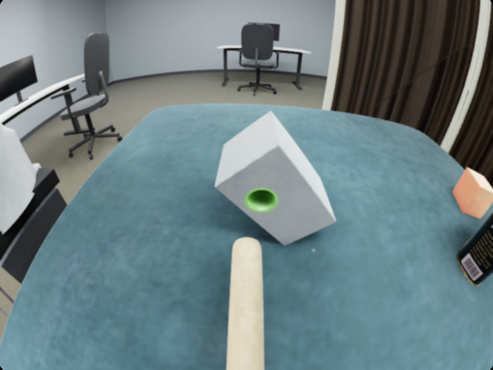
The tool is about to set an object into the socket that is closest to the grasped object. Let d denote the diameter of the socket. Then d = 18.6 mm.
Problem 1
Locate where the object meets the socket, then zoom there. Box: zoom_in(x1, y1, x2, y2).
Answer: zoom_in(170, 160, 360, 350)
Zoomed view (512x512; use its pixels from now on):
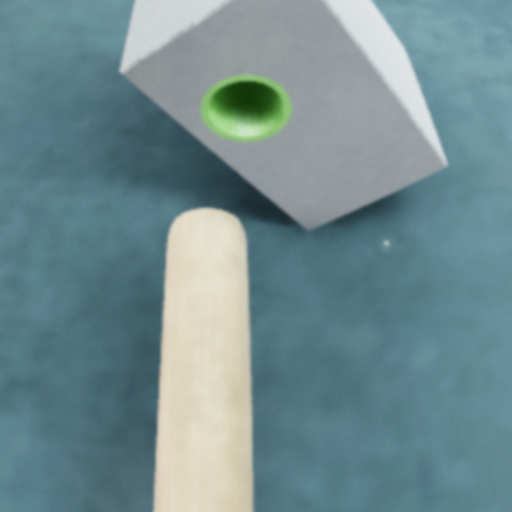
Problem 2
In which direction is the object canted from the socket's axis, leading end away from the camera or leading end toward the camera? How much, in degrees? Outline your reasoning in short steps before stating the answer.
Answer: Leading end at (207, 223)
30 mm back along its center line: (204, 360)
If it were straight, that would be at (204, 362)
The difference has a component of 1.1 px toward the camera
At about 2.0 px/mm, that's 1.1 / 2.0 = 0.6 mm
Its rear end leans asin(0.6 / 30) = 1° that way, so its leading end points away from the camera
Answer: Away, 1 degree
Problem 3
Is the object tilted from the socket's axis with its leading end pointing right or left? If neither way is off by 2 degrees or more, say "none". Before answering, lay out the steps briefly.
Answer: Leading end at (207, 223)
30 mm back along its center line: (204, 360)
If it were straight, that would be at (204, 362)
The difference has a component of 0.4 px right
At about 5.86 px/mm, that's 0.4 / 5.86 = 0.1 mm
Its rear end leans asin(0.1 / 30) = 0° that way
Answer: none
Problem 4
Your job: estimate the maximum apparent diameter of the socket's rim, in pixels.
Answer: 77 px
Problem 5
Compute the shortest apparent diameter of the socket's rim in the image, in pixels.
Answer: 56 px
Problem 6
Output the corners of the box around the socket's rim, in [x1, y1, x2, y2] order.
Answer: [207, 80, 284, 137]
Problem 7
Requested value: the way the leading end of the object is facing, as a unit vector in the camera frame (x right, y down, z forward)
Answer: [0.02, -0.62, 0.78]
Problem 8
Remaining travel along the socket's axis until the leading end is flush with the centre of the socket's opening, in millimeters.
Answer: 31.5 mm
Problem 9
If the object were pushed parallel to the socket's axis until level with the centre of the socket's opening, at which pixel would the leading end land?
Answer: (210, 114)
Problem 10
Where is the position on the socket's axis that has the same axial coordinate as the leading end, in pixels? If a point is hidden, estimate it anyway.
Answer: (250, 219)
